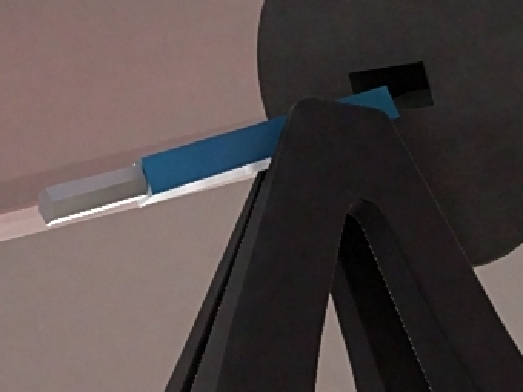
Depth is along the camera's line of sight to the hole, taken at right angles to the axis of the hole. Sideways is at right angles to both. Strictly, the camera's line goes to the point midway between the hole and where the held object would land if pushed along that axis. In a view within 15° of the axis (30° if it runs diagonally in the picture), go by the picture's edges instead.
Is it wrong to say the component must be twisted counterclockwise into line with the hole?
Yes

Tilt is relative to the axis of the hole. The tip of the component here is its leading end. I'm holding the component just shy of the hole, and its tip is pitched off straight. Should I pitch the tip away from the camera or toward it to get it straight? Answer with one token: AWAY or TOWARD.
AWAY

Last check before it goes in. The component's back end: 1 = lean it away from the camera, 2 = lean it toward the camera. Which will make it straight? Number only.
2

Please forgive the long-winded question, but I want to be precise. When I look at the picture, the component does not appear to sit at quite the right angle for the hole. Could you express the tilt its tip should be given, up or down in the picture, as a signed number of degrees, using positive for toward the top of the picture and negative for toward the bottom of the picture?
+6°

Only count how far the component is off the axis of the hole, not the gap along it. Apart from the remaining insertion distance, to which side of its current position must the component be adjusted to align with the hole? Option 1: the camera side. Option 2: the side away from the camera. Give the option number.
2

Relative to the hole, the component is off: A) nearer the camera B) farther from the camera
A

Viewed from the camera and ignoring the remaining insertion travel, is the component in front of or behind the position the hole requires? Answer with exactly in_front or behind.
in_front

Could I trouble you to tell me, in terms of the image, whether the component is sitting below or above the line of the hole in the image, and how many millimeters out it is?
Below, 2.6 mm

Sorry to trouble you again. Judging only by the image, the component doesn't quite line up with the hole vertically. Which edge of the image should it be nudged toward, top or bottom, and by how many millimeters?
Top, 2.6 mm

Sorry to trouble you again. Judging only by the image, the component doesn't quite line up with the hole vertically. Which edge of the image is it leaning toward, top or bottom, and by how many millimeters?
Bottom, 2.6 mm
